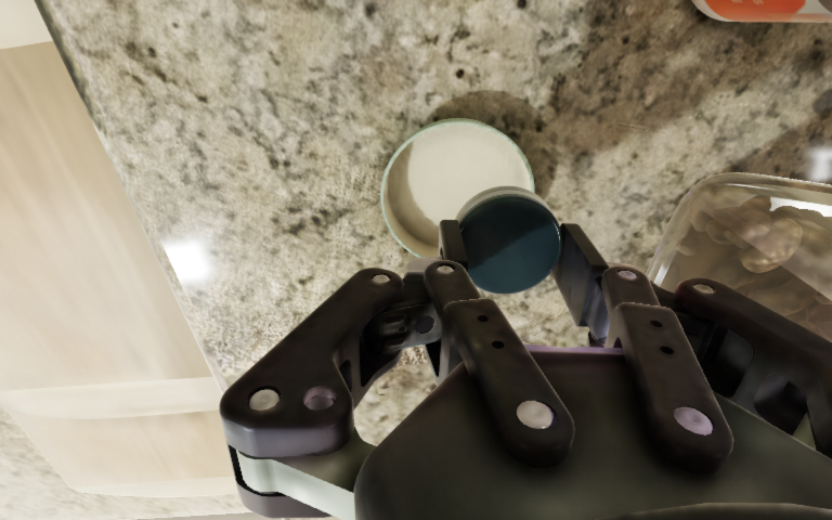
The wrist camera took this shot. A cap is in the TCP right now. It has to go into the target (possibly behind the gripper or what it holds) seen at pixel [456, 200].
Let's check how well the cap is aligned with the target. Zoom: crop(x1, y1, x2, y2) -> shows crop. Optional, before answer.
crop(280, 50, 630, 400)
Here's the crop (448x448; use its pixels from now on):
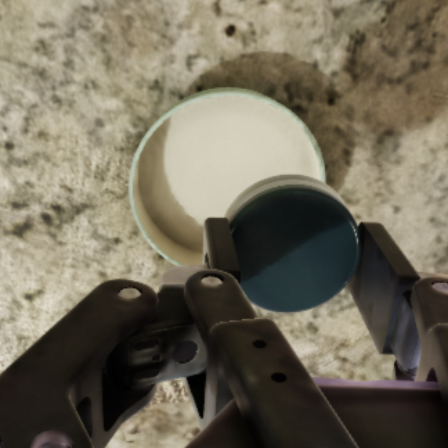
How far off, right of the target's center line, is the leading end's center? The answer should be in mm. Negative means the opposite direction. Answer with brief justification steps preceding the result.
Leading end at [285, 236], target at [226, 192]
Gap along the axis ≈ 40.7 mm
Pushed straight in, it lands at [269, 189]
Its miss has a component of 42.3 px right
Scale that way ≈ 2.72 px/mm
Offset = 42.3 / 2.72 = 15.6 mm
Final answer: 15.6
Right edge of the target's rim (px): [320, 167]
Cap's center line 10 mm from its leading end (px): [289, 250]
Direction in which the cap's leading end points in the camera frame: [0.05, -0.47, 0.88]
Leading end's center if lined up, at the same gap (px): [233, 239]
